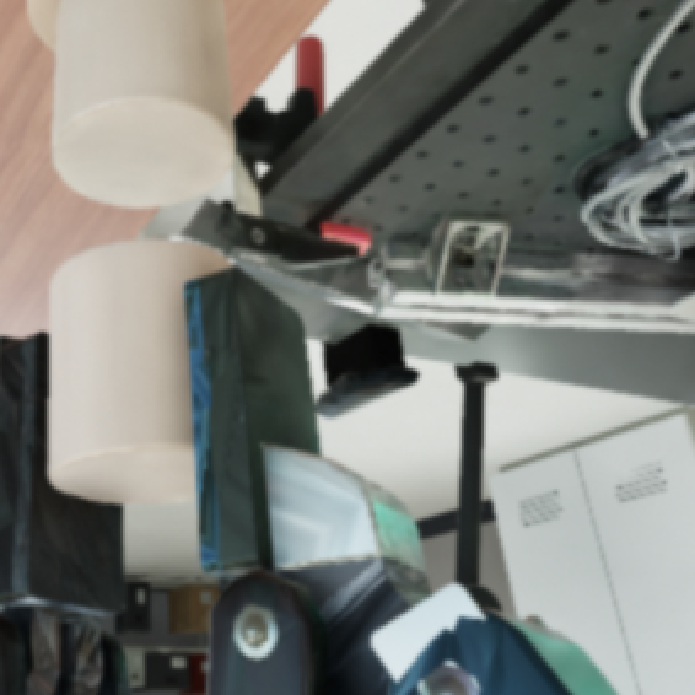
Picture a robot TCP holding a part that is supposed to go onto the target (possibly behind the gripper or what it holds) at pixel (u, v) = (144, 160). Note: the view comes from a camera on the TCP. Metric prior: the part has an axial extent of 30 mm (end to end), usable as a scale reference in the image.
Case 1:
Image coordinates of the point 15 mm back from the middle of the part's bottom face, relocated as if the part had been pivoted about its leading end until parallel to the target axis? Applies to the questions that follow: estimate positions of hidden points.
(146, 378)
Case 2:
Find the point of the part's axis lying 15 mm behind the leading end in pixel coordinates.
(149, 378)
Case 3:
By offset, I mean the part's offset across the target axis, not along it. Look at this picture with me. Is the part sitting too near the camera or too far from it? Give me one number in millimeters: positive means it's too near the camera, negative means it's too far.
-7.0 mm
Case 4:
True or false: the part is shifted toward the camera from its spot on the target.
False
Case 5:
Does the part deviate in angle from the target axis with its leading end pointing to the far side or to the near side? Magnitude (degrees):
0 deg
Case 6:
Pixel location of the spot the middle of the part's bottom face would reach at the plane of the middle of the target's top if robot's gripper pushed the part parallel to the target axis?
(142, 185)
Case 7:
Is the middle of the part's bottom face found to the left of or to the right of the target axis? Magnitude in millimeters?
0.3 mm left
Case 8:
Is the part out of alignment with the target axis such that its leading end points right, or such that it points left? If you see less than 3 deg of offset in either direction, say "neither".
neither
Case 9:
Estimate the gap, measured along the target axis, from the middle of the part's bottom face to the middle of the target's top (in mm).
18.0
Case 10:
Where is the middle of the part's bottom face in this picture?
(144, 284)
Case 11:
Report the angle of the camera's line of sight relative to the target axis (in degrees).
55
